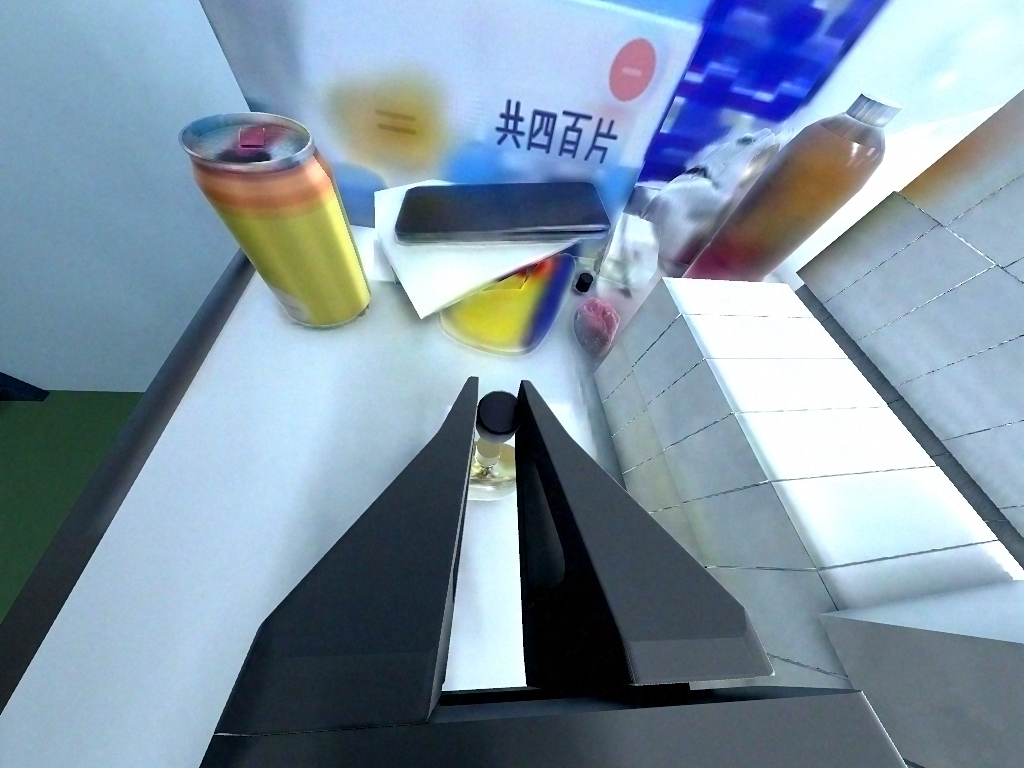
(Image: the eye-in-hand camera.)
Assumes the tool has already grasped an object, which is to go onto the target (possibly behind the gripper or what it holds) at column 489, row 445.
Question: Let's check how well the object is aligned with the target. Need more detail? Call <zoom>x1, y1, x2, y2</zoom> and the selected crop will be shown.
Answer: <zoom>430, 360, 550, 480</zoom>
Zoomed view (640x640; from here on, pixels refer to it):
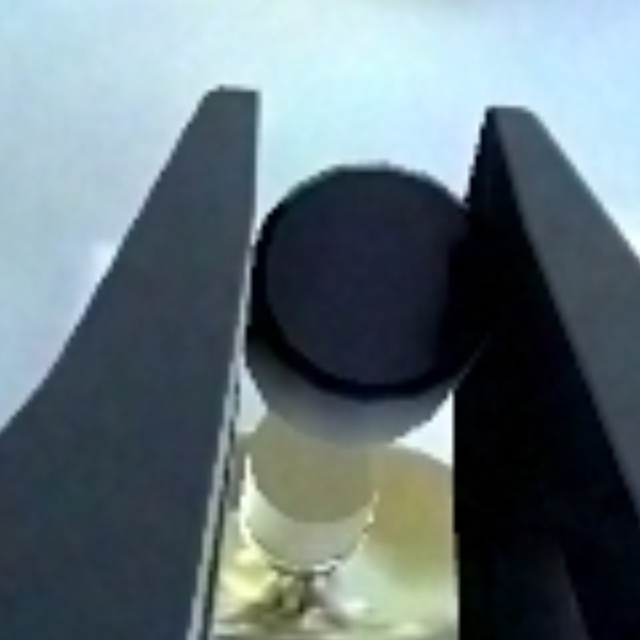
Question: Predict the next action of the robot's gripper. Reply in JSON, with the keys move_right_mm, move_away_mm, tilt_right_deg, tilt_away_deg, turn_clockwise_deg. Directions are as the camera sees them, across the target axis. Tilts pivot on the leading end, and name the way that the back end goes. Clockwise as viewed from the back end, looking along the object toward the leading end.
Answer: {"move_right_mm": -0.4, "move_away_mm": 1.8, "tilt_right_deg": -2, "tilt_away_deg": 8, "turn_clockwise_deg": 0}
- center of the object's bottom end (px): [354, 335]
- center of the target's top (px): [318, 455]
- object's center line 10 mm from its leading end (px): [370, 293]
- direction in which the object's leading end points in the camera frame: [-0.14, 0.38, 0.91]
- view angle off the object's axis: 16°
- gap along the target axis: 29.3 mm
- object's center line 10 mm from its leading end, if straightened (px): [371, 270]
